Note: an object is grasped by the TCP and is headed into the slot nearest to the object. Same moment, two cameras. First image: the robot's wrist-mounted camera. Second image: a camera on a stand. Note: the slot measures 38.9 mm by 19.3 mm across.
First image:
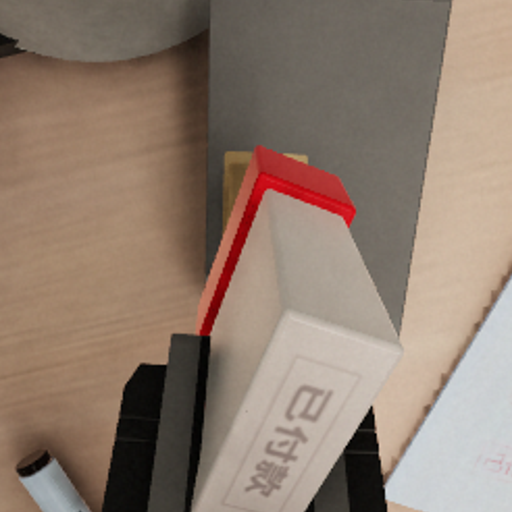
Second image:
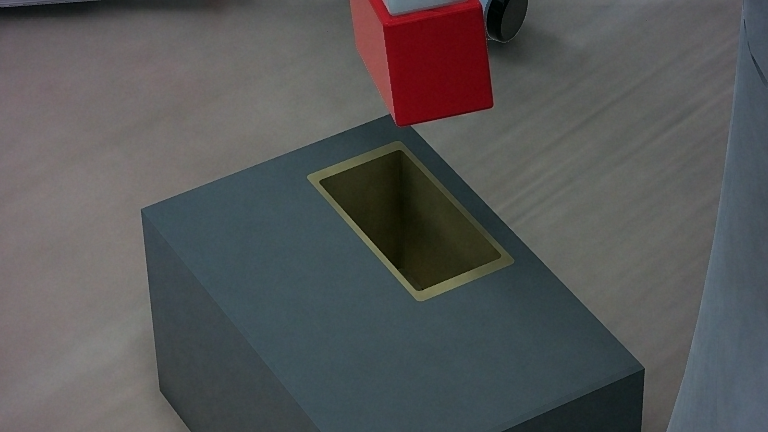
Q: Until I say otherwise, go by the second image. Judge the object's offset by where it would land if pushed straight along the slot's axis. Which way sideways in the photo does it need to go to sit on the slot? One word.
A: left
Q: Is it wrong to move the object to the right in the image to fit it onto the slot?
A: Yes
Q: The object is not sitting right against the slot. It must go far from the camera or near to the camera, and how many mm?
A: Far from the camera, by 1.2 mm.
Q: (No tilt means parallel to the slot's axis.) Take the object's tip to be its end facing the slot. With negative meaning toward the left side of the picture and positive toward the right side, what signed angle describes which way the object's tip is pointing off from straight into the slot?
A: +5.9°
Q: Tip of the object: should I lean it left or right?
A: Left.
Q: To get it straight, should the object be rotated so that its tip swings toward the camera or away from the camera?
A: Away from the camera
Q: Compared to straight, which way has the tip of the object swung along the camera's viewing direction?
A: Toward the camera
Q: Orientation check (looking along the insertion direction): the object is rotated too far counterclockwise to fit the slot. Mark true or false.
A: False
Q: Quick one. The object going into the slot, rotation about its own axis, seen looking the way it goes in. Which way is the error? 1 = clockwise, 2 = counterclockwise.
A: 1
